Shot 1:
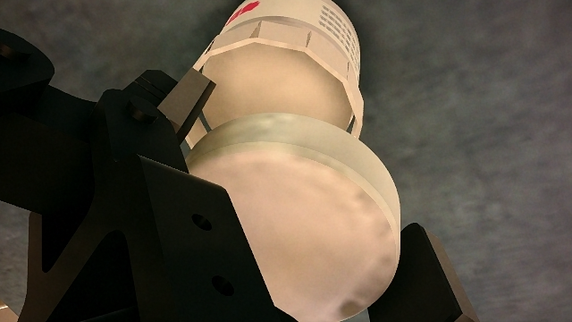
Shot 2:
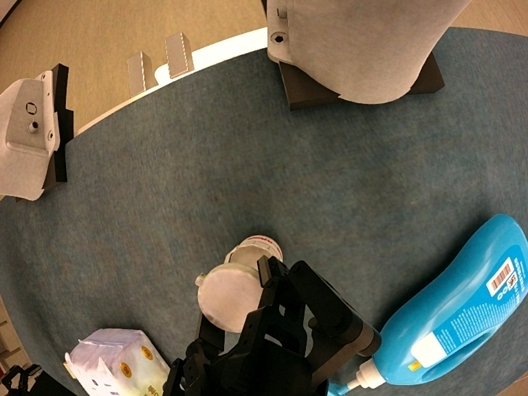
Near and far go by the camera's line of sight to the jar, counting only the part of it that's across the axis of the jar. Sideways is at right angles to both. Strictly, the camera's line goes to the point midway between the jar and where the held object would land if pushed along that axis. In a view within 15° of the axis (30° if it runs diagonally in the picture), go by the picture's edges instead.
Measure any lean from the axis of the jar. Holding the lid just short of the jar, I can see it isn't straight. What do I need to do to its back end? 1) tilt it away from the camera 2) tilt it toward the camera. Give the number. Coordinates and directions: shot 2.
1

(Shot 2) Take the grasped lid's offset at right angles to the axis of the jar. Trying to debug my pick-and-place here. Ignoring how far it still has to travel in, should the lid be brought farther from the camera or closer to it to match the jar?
Closer

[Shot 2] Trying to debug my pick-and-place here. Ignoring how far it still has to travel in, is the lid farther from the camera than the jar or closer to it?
Farther

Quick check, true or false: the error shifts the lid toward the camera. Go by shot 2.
False

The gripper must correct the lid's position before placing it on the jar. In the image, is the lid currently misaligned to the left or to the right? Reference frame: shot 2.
To the left
